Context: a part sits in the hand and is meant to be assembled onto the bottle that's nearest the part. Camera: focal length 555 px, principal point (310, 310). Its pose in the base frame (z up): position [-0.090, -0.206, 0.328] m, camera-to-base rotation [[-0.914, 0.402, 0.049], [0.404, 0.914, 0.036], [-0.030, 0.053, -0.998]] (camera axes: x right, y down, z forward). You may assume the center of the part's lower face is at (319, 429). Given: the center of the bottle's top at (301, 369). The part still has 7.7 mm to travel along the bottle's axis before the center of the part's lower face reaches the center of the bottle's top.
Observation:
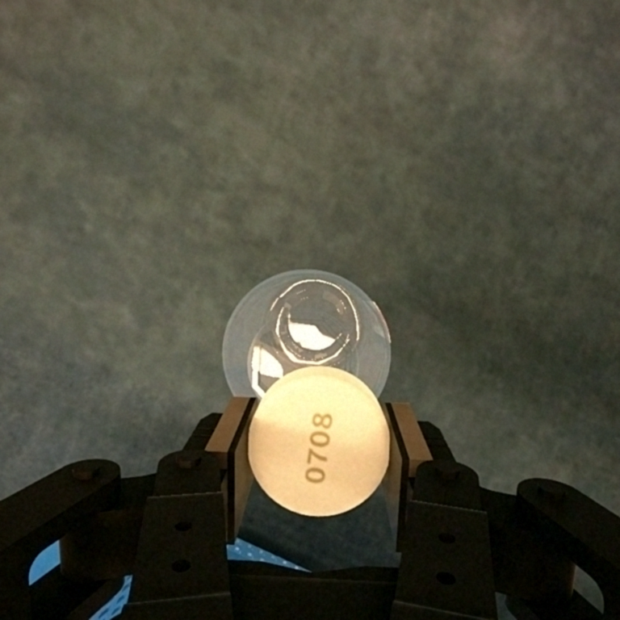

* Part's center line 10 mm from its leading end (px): (319, 440)
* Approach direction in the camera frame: [0.03, -0.05, 1.00]
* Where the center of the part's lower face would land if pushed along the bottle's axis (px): (319, 422)
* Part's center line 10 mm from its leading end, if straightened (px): (318, 439)
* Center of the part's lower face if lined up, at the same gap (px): (300, 373)
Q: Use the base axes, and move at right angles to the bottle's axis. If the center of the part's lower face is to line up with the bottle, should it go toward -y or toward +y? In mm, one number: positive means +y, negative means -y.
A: -16.2
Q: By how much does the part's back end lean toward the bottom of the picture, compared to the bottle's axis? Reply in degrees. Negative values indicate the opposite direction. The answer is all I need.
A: 1
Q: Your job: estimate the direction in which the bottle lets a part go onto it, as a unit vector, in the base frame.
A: [0.00, 0.00, -1.00]
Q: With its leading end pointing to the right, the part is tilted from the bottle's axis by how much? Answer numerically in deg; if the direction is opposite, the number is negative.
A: 0
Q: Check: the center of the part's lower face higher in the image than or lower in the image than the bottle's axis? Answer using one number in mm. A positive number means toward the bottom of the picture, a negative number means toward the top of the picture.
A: 15.5
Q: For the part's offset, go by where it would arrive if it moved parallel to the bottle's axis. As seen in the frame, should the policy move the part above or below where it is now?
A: Above
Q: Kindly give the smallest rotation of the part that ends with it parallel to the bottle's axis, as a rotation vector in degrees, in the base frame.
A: [1, 0, 0]
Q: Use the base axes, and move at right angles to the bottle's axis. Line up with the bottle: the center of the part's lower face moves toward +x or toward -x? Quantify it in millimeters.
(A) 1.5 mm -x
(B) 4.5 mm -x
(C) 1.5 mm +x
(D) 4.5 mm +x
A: A
